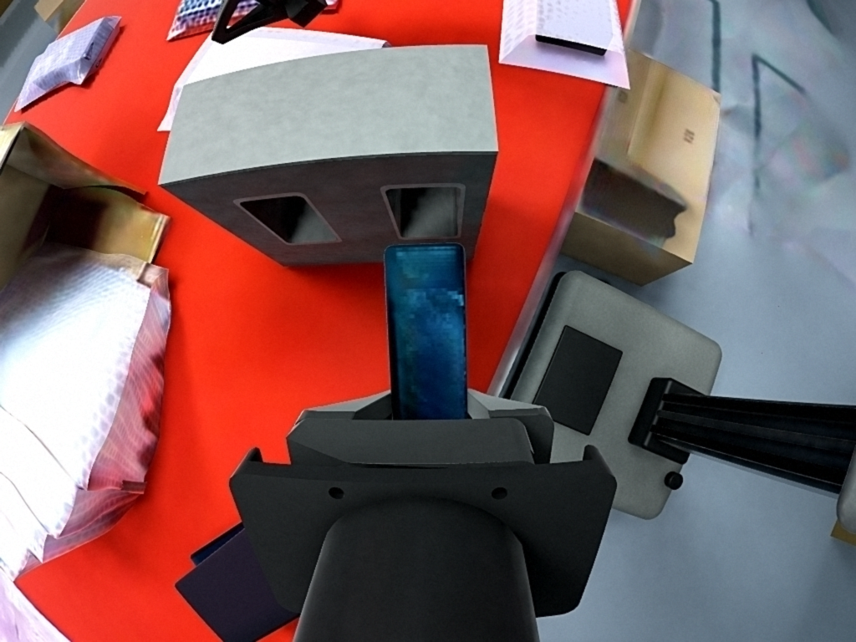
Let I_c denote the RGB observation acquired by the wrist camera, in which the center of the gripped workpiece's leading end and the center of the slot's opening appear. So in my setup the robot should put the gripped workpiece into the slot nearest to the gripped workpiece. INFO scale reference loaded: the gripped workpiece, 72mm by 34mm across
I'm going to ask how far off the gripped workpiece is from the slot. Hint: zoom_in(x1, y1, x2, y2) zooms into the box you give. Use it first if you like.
zoom_in(230, 20, 660, 450)
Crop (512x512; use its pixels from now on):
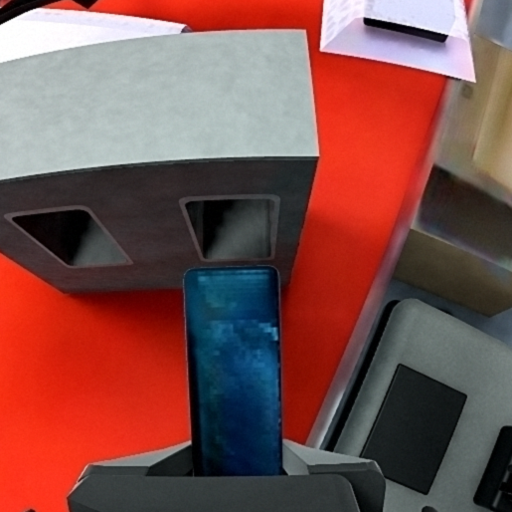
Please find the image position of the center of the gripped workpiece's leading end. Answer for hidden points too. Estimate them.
(234, 268)
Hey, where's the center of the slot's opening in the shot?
(233, 233)
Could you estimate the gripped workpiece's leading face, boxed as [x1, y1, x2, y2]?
[184, 264, 277, 271]
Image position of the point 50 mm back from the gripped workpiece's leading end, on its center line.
(238, 386)
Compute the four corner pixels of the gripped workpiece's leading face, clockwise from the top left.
(184, 267), (277, 264), (269, 269), (204, 271)
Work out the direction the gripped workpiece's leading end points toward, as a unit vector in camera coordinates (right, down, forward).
[-0.03, -0.99, -0.15]
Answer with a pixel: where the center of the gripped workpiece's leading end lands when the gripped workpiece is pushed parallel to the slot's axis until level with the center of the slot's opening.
(233, 222)
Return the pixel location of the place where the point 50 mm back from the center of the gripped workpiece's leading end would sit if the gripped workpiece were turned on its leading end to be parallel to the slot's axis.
(235, 389)
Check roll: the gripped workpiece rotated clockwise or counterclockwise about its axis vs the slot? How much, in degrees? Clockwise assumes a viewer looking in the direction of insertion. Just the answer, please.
Clockwise, 0.2°
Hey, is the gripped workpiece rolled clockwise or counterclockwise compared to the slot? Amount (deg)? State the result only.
Clockwise, 0.2°
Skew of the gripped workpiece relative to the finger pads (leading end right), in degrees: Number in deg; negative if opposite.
-0.2
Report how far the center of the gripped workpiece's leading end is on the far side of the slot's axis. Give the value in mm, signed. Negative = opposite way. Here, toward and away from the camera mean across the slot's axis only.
-13
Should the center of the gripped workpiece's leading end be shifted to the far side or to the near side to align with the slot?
Far side
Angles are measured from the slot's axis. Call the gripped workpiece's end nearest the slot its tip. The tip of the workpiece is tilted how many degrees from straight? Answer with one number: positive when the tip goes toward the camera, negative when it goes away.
+15.4°
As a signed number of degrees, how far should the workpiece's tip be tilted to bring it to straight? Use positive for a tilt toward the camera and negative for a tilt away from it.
-15.4°
